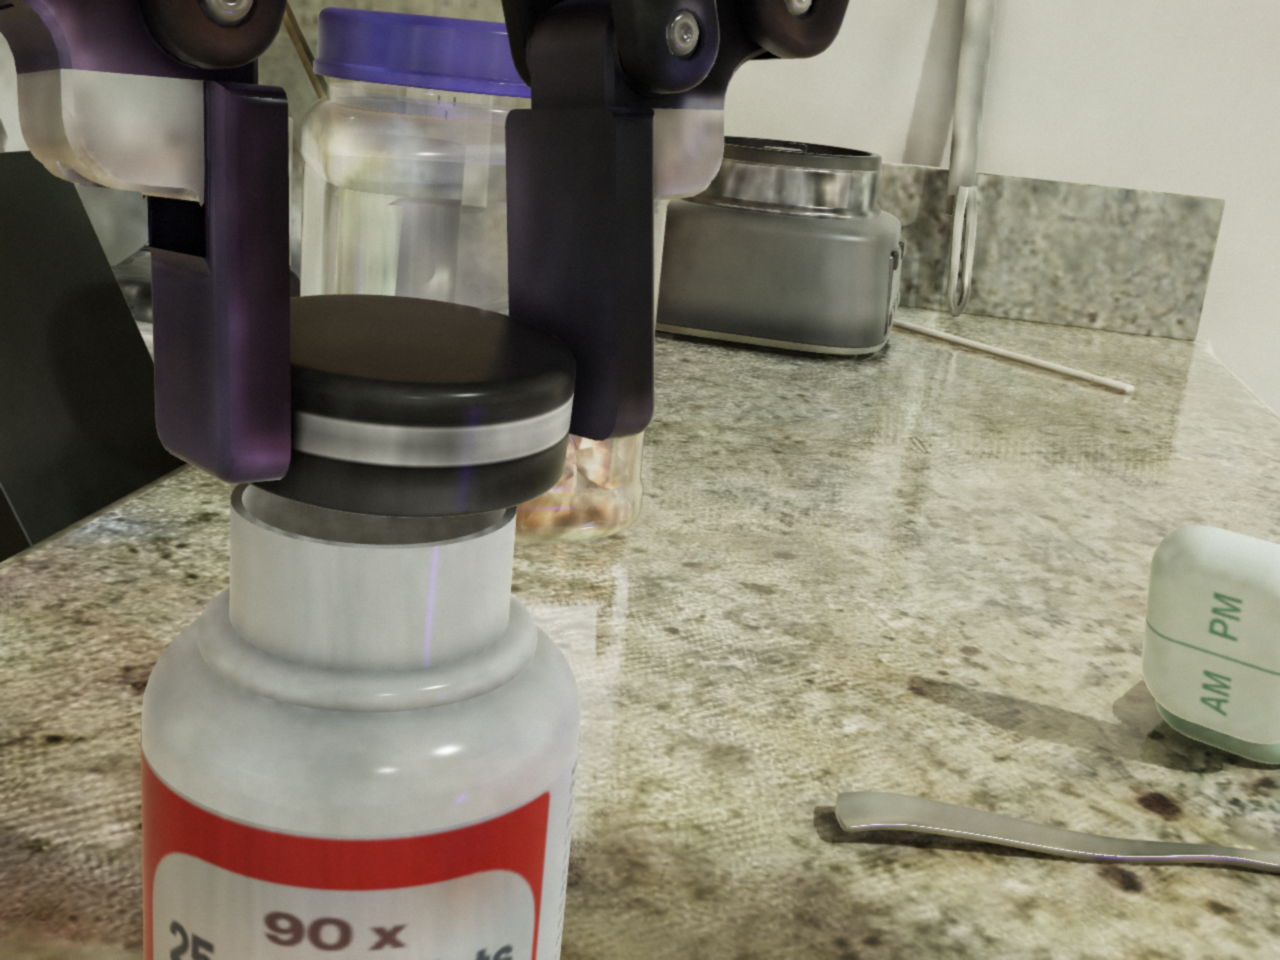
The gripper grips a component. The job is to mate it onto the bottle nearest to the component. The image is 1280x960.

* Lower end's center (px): [393, 453]
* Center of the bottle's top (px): [376, 498]
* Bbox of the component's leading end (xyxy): [214, 400, 564, 520]
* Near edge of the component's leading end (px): [391, 519]
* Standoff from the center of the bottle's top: 3.5 mm
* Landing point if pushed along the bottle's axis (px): [392, 482]
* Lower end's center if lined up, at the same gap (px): [377, 469]
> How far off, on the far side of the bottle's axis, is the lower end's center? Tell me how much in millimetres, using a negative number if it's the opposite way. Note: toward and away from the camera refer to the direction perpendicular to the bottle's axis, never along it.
6.2
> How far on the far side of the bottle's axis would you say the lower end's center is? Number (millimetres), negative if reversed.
6.2
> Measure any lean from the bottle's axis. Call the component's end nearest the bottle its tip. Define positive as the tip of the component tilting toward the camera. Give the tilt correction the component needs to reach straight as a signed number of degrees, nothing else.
3
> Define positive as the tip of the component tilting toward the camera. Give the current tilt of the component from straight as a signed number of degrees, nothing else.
-3
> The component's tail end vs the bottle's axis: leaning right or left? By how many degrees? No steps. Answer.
1° right
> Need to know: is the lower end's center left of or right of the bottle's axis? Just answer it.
Right
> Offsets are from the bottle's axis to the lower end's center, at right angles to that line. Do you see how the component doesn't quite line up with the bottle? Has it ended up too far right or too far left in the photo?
It's ended up too far right.
